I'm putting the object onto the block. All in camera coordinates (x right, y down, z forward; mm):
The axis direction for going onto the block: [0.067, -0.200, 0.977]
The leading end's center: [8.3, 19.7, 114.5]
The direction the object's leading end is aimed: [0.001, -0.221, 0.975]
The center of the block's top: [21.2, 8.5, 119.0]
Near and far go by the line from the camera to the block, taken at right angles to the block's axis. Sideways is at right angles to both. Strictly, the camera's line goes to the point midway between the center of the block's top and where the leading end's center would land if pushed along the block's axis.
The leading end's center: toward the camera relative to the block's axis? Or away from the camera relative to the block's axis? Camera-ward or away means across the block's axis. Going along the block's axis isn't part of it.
Away

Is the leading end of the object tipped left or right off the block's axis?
Left

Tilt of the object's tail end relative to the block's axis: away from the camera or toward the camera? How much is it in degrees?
2° away

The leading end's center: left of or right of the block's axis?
Left
